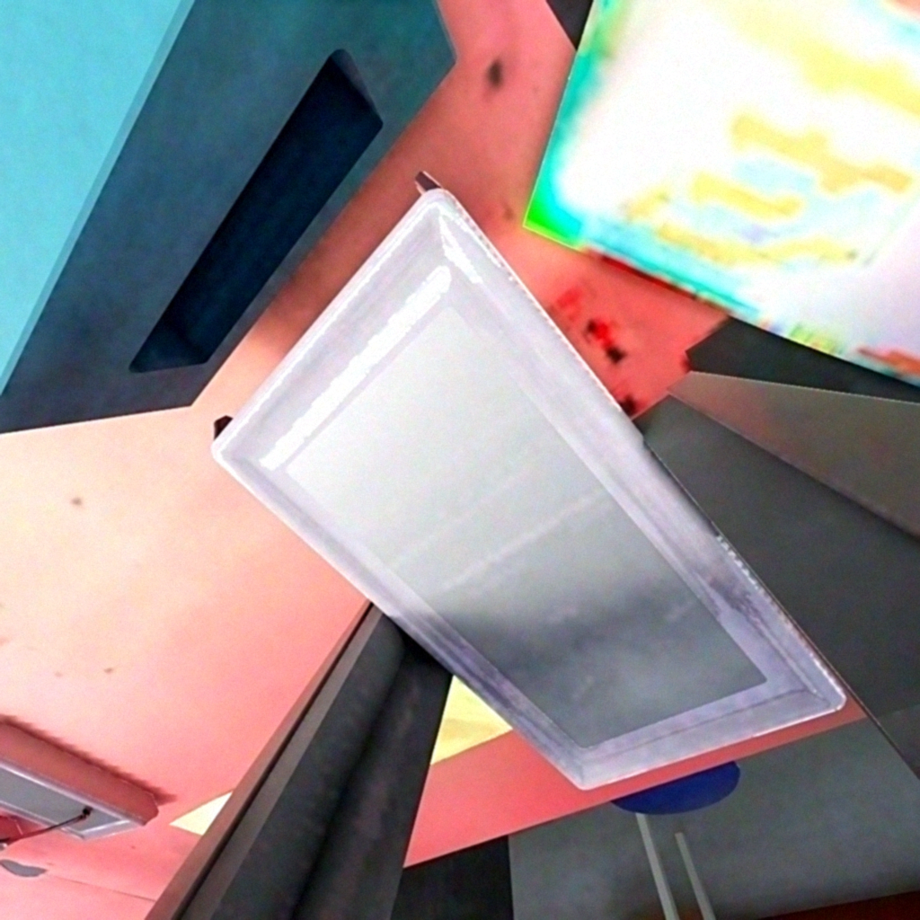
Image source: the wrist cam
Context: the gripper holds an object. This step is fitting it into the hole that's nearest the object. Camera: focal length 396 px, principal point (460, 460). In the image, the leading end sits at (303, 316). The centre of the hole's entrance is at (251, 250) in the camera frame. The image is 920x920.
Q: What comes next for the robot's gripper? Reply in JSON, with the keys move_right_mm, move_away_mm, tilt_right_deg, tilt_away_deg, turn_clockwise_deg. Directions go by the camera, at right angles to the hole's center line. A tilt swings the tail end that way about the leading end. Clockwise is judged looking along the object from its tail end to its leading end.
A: {"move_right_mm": 0.4, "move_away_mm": 0.1, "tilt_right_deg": -4, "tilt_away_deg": -9, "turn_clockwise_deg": 1}
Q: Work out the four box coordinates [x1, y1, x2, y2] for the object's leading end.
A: [207, 166, 426, 425]
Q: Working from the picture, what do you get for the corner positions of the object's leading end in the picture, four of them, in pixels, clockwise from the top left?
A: (418, 166), (426, 176), (225, 417), (207, 425)
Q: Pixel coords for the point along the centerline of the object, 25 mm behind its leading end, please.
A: (409, 428)
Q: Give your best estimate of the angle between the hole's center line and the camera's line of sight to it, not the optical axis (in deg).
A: 56
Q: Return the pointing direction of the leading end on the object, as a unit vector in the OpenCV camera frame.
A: [-0.67, -0.72, -0.20]
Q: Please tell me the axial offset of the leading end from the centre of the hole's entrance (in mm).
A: 14
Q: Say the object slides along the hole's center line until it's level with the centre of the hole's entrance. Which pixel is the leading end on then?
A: (248, 251)
